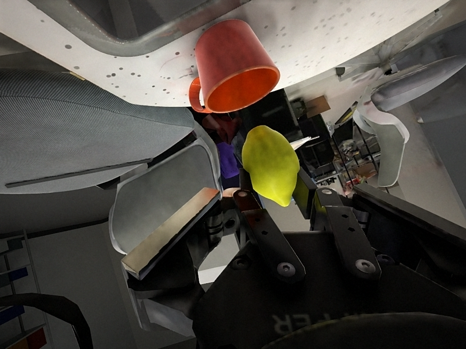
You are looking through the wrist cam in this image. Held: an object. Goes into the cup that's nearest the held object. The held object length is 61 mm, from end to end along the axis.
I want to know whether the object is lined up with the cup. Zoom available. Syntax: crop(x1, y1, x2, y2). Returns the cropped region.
crop(160, 50, 390, 280)
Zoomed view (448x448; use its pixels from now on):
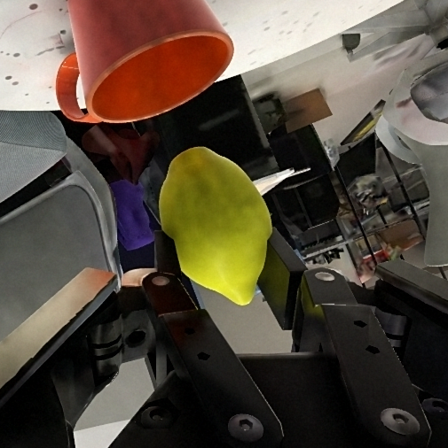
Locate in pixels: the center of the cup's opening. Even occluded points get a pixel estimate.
[160, 84]
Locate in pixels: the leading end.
[187, 150]
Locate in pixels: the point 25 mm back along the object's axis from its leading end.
[210, 212]
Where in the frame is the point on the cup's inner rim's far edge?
[170, 108]
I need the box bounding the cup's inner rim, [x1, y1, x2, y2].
[92, 36, 228, 121]
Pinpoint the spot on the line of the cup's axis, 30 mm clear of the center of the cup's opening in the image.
[189, 157]
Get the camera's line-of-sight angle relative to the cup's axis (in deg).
66.2
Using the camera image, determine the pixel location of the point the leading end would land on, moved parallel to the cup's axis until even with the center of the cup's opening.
[162, 88]
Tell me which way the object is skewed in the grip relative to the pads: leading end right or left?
Left
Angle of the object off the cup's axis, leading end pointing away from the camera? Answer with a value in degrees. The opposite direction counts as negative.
-4.0
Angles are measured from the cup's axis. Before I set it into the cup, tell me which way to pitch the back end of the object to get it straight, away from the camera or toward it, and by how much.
Toward the camera by 4.0°
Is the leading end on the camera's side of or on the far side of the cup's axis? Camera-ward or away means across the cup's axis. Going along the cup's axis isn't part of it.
Far side
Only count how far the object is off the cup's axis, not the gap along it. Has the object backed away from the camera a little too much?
Yes
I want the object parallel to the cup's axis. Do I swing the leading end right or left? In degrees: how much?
0.9 deg left
